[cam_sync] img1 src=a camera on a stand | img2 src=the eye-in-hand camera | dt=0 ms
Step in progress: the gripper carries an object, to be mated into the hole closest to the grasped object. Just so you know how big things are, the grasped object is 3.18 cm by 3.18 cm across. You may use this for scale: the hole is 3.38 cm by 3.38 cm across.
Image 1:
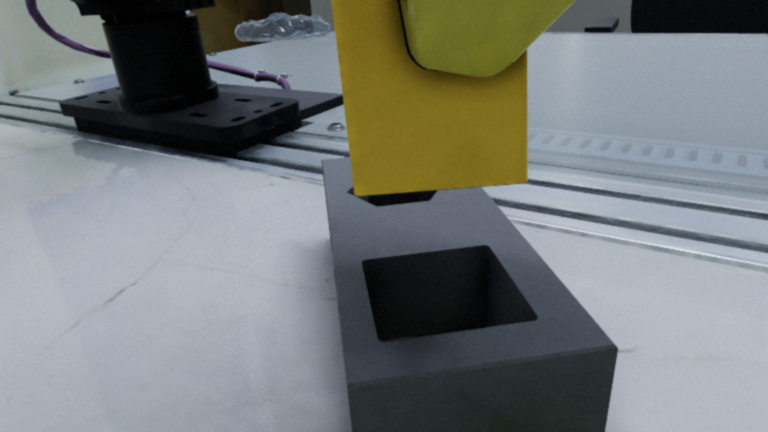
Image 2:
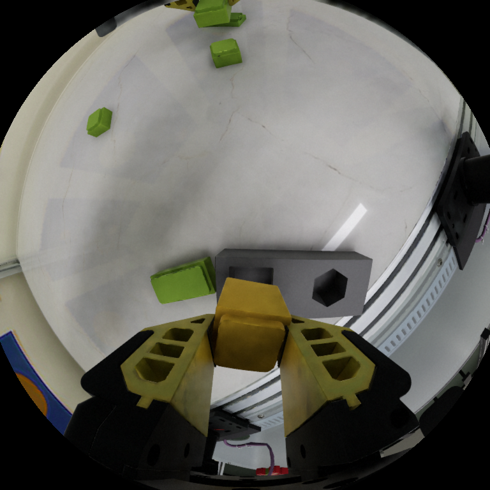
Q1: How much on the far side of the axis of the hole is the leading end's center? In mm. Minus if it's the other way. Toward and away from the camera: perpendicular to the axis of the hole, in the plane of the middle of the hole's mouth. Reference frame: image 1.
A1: 0.3
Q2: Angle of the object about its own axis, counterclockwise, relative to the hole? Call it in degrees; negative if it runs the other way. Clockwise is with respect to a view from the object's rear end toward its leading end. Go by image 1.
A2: -10.1
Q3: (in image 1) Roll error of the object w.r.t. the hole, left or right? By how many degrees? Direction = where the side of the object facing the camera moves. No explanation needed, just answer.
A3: Left, 10.1 degrees
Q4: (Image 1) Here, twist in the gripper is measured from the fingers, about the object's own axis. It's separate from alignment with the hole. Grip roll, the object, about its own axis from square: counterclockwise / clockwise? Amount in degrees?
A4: Clockwise, 9.7 degrees
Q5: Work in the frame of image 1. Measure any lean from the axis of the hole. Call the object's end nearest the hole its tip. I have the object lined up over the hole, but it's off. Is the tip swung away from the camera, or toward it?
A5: Toward the camera.
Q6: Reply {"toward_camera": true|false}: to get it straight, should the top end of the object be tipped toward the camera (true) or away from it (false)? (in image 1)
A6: {"toward_camera": true}
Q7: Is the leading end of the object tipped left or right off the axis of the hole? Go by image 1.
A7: Right
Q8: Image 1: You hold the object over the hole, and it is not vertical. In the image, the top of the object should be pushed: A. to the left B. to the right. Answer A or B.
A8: B
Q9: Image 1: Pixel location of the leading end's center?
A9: x=435, y=167
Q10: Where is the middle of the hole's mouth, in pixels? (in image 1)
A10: x=440, y=286
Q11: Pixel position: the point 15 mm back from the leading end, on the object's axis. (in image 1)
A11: x=431, y=95
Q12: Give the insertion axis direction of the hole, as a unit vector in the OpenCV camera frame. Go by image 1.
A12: [0.06, 0.90, 0.42]
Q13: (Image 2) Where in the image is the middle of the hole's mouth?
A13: x=250, y=287
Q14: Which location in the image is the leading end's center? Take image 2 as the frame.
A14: x=247, y=304
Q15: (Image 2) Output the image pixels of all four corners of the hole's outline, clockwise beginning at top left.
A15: x=228, y=266, x=273, y=267, x=271, y=307, x=229, y=305
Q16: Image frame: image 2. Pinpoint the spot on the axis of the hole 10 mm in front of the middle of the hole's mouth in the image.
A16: x=249, y=293
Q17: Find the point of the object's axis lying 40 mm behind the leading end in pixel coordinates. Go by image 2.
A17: x=247, y=344
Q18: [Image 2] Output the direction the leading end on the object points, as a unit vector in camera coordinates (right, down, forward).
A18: [0.01, -0.13, 0.99]
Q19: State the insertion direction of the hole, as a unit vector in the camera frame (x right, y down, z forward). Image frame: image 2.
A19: [0.11, -0.15, 0.98]
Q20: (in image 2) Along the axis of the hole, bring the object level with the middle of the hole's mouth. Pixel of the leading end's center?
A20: x=251, y=287
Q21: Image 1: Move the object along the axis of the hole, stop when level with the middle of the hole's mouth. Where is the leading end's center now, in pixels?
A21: x=438, y=286
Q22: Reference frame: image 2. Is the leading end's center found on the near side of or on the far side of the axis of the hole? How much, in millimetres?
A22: Near side, 0.6 mm
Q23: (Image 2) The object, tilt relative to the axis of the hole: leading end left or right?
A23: Left
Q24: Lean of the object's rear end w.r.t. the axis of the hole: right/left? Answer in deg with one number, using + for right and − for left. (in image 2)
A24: 5.1
